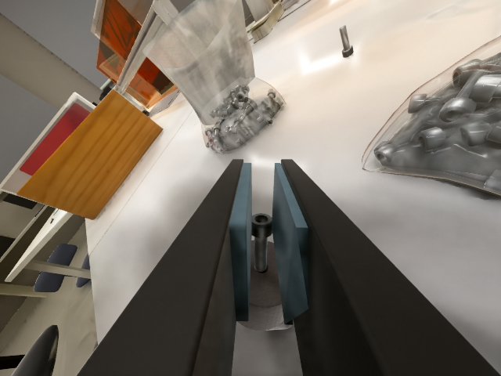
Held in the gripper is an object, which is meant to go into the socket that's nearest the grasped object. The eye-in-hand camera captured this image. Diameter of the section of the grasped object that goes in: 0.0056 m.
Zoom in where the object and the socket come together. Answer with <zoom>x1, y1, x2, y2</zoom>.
<zoom>200, 200, 310, 310</zoom>
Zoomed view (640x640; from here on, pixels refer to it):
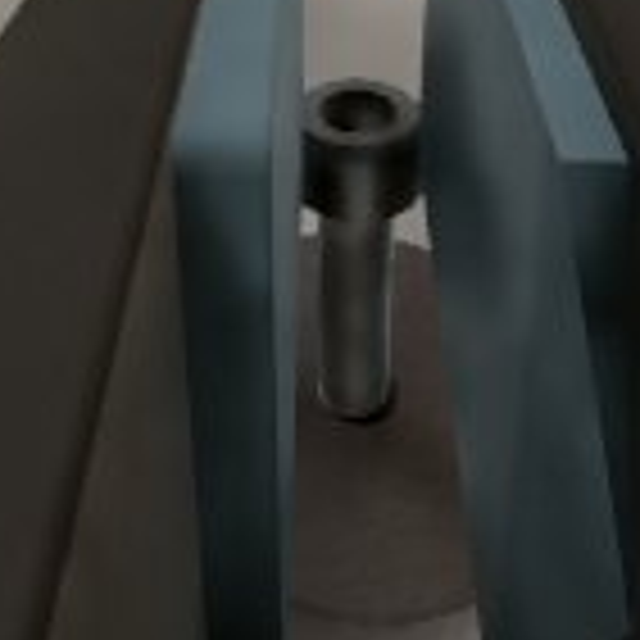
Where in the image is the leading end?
(352, 391)
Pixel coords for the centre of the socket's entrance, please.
(359, 389)
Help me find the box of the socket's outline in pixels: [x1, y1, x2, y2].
[321, 356, 397, 425]
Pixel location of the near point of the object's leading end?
(347, 420)
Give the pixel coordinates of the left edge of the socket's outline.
(321, 381)
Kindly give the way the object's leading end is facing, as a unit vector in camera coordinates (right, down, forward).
[0.01, 0.92, 0.39]
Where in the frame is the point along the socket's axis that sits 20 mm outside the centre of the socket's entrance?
(386, 211)
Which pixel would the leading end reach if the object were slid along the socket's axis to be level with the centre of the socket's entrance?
(349, 412)
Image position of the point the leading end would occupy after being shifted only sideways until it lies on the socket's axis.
(362, 369)
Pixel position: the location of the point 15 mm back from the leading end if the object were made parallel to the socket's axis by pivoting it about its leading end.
(372, 257)
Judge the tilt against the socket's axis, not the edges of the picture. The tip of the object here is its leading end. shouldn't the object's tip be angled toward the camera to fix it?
no
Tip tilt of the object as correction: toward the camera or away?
As correction, the tip should be tilted 6° away from the camera.
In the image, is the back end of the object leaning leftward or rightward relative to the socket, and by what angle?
Leftward, 5°
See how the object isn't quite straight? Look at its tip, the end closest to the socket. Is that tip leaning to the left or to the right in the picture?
Right
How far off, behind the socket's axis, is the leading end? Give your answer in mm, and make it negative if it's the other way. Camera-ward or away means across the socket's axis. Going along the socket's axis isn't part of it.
-2.2
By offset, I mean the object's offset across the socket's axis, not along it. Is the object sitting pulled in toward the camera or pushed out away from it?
Pulled in toward the camera, 2.2 mm.
